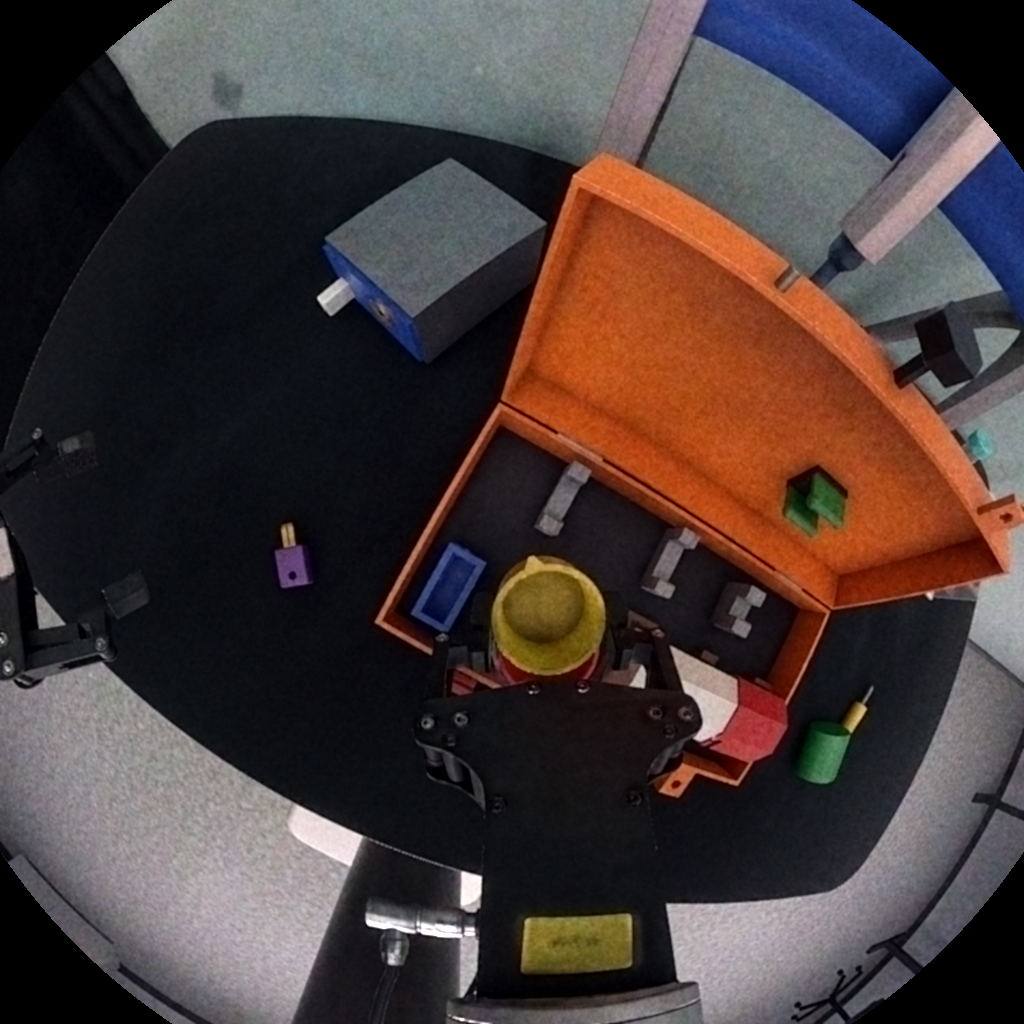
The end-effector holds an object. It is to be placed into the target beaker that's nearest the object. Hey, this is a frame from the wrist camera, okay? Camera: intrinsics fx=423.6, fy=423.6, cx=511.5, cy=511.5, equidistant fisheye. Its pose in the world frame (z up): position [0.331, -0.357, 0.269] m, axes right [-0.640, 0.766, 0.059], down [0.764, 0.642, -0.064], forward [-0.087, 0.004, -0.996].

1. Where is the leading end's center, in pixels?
(543, 602)
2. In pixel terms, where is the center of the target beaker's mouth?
(549, 650)
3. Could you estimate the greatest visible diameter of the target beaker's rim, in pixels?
93
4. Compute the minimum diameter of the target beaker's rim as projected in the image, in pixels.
86
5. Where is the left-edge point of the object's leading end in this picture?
(496, 602)
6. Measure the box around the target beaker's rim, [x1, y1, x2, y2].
[503, 605, 594, 693]
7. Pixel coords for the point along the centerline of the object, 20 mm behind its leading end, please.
(545, 610)
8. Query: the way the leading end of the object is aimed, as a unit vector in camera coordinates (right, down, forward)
[0.02, 0.03, 1.00]
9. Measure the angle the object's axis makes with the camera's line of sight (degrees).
11
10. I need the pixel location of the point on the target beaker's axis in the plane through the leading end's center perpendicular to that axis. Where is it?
(551, 655)
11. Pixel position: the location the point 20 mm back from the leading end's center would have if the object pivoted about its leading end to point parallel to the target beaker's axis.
(549, 608)
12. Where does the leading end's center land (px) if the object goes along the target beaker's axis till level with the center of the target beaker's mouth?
(541, 600)
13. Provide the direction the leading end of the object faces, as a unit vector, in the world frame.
[-0.07, 0.04, -1.00]
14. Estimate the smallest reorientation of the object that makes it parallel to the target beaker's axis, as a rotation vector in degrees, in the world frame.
[-2, -4, 0]
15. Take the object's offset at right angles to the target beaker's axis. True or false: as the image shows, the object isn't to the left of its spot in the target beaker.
False
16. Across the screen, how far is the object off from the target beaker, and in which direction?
4.7 mm to the left
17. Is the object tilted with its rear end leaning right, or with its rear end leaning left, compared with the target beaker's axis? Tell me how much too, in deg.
4° left
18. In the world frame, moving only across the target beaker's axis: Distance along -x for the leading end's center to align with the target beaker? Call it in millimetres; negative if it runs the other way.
-18.7
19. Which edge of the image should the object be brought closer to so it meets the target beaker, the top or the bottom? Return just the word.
bottom
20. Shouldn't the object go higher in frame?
No
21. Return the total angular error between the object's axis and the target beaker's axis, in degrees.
5
